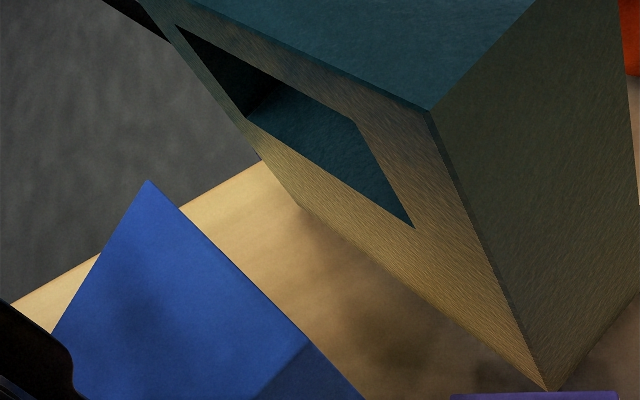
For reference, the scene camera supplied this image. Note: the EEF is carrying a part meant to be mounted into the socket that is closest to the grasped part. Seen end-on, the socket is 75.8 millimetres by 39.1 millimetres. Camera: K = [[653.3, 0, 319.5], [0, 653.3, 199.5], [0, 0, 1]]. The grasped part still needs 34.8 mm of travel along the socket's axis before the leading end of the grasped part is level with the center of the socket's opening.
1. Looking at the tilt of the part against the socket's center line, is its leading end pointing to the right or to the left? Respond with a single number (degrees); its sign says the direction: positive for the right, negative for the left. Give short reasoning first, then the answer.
Leading end at (252, 283)
30 mm back along its center line: (162, 372)
If it were straight, that would be at (165, 374)
The difference has a component of 3.8 px to the left
At about 4.14 px/mm, that's 3.8 / 4.14 = 0.9 mm
Its rear end leans asin(0.9 / 30) = 2° that way, so its leading end points to the right
Final answer: +2
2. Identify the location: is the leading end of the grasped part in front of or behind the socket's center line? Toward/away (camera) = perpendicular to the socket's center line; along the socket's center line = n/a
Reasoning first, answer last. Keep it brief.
Leading end at (252, 283), socket at (286, 119)
Gap along the axis ≈ 34.8 mm
Pushed straight in, it lands at (347, 185)
Its miss has a component of 3.8 px away from the viewer
Scale that way ≈ 0.83 px/mm
Offset = 3.8 / 0.83 = 4.6 mm
Final answer: Behind
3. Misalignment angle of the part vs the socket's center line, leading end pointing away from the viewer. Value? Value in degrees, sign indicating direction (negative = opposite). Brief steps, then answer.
If it were straight, the part would be seen about 90° from end-on
It's seen about 89° from end-on
Its rear end leans 90 - 89 = 1° toward the viewer, so its leading end points away from the viewer
Final answer: +1
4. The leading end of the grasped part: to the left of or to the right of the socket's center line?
Right
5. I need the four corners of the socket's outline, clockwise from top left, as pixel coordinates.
(172, 22), (353, 120), (416, 230), (245, 118)
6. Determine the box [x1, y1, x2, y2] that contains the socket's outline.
[172, 22, 416, 230]
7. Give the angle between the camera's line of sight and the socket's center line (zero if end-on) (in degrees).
78
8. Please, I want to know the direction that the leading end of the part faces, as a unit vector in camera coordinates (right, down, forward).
[0.71, -0.69, 0.18]
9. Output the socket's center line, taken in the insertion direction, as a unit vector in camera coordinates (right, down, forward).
[0.69, -0.71, 0.16]
